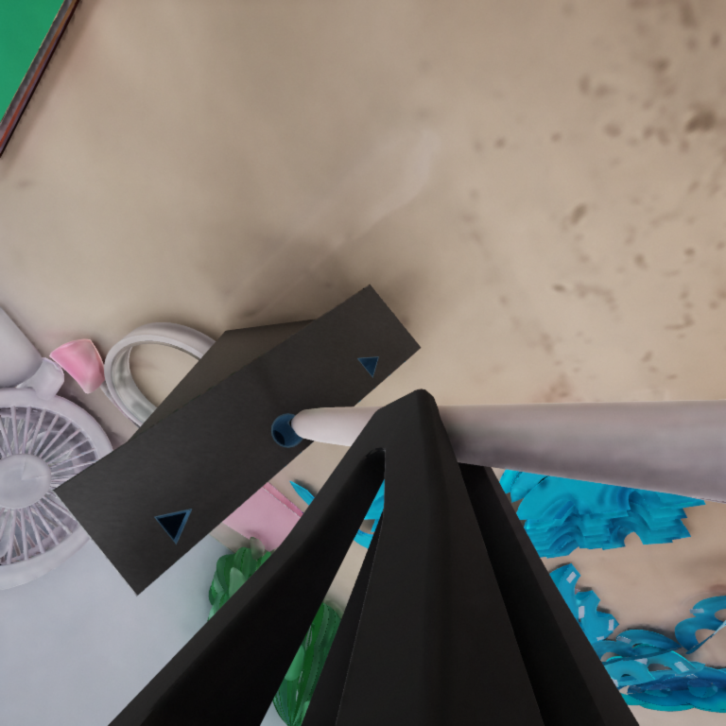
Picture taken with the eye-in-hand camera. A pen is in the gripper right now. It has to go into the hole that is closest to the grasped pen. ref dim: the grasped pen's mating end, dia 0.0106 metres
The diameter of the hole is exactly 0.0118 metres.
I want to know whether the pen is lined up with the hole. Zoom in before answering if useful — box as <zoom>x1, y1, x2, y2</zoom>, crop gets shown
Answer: <zoom>240, 360, 340, 460</zoom>
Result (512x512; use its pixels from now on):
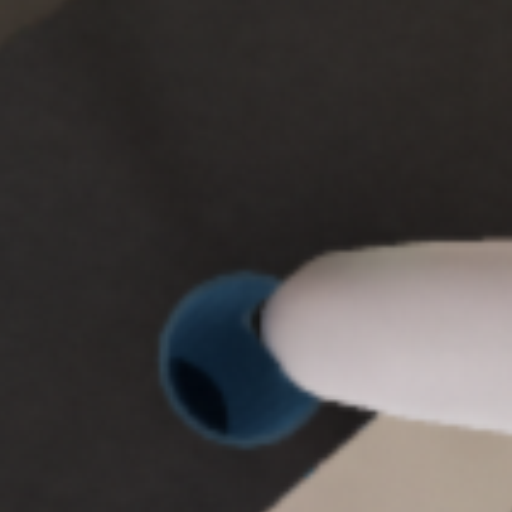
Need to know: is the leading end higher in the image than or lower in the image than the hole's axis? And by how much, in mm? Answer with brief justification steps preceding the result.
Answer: Leading end at [249, 319], hole at [247, 358]
Gap along the axis ≈ 1.8 mm
Pushed straight in, it lands at [243, 324]
Its miss has a component of 33.4 px up in the image
Scale that way ≈ 13.45 px/mm
Offset = 33.4 / 13.45 = 2.5 mm
Answer: 2.5 mm higher
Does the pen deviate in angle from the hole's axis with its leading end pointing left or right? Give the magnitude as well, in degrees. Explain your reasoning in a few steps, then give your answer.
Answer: Leading end at [249, 319]
30 mm back along its center line: [430, 329]
If it were straight, that would be at [380, 211]
The difference has a component of 59.7 px right
At about 15.76 px/mm, that's 59.7 / 15.76 = 3.8 mm
Its back end leans asin(3.8 / 30) = 7° that way, so its leading end points left
Answer: 7° left
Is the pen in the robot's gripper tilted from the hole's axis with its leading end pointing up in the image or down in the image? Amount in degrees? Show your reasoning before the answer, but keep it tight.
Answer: Leading end at [249, 319]
30 mm back along its center line: [430, 329]
If it were straight, that would be at [380, 211]
The difference has a component of 107.3 px down in the image
At about 16.05 px/mm, that's 107.3 / 16.05 = 6.7 mm
Its back end leans asin(6.7 / 30) = 13° that way, so its leading end points up in the image
Answer: 13° up
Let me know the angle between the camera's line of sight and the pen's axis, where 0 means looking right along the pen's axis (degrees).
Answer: 21
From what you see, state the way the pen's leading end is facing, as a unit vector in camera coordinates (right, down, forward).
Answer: [-0.52, 0.10, 0.85]
